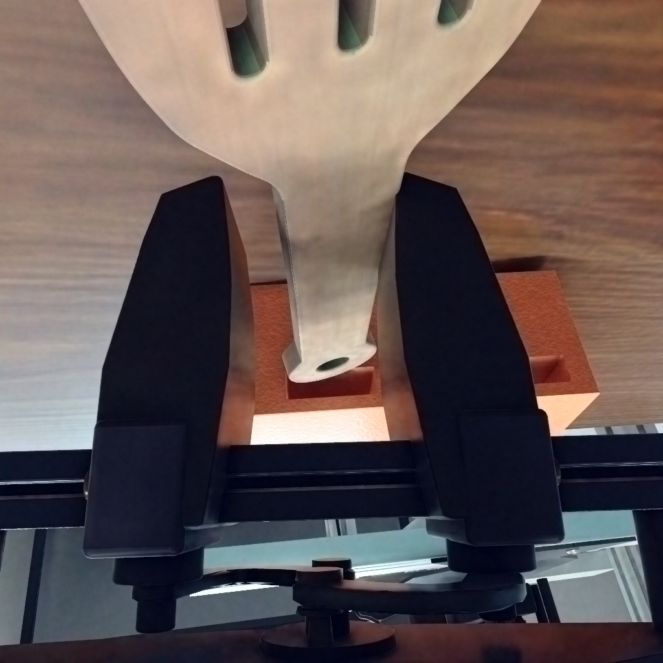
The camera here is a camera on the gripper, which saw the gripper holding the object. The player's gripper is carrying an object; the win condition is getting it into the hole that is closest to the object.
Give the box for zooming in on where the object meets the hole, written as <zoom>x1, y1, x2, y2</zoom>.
<zoom>170, 80, 530, 440</zoom>
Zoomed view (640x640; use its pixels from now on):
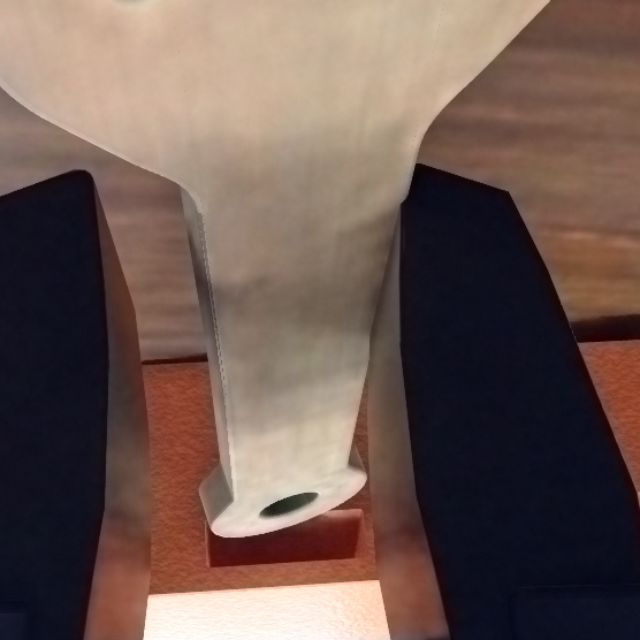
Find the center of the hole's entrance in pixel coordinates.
x=286, y=537
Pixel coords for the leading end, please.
x=282, y=507
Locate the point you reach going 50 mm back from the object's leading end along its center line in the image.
x=286, y=391
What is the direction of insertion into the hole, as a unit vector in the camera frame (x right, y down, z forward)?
[-0.02, 0.53, 0.85]
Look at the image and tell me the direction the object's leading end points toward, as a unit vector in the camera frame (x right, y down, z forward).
[-0.01, 0.33, 0.94]
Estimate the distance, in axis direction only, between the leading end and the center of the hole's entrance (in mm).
7 mm
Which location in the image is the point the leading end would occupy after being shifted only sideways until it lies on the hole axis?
x=287, y=517
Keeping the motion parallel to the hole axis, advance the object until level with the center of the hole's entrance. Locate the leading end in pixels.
x=281, y=528
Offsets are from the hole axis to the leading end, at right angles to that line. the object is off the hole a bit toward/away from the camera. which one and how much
away, 2 mm
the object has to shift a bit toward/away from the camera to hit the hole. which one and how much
toward, 2 mm
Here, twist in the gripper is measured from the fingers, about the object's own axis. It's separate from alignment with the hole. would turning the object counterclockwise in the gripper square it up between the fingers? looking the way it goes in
no
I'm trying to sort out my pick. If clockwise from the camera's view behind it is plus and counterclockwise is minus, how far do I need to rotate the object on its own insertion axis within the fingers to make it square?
16.9°
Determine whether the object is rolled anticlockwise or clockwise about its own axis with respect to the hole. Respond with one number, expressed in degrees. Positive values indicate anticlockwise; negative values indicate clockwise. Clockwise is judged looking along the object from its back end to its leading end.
14.3
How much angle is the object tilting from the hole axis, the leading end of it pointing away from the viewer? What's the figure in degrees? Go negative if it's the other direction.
12.2
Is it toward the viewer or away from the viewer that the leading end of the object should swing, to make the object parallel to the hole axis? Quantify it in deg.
toward, 12.2°
